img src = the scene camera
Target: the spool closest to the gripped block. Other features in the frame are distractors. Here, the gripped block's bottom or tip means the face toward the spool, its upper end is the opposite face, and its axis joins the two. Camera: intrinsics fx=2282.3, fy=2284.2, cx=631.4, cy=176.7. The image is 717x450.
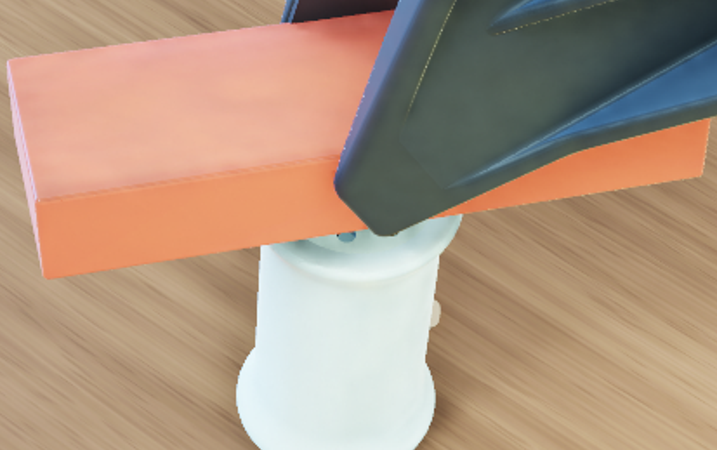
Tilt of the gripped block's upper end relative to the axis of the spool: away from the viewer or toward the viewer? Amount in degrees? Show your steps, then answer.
If it were straight, the gripped block would be seen about 41° from end-on
It's seen about 49° from end-on
Its upper end leans 49 - 41 = 8° away from the viewer, so its bottom points toward the viewer
=> away, 8°

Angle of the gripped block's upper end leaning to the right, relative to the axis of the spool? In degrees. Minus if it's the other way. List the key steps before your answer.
Bottom at (362, 157)
10 mm back along its center line: (363, 99)
If it were straight, that would be at (367, 107)
The difference has a component of 5.0 px to the left
At about 7.73 px/mm, that's 5.0 / 7.73 = 0.6 mm
Its upper end leans asin(0.6 / 10) = 3° that way, so its bottom points to the right
=> -3

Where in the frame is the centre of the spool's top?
(356, 189)

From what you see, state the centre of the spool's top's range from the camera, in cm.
31.2 cm

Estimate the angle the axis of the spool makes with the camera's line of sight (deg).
40°

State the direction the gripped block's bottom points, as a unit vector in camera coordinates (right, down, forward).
[-0.09, 0.75, 0.66]

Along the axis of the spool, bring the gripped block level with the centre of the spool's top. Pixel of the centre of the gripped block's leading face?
(359, 191)

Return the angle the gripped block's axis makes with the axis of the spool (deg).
9°
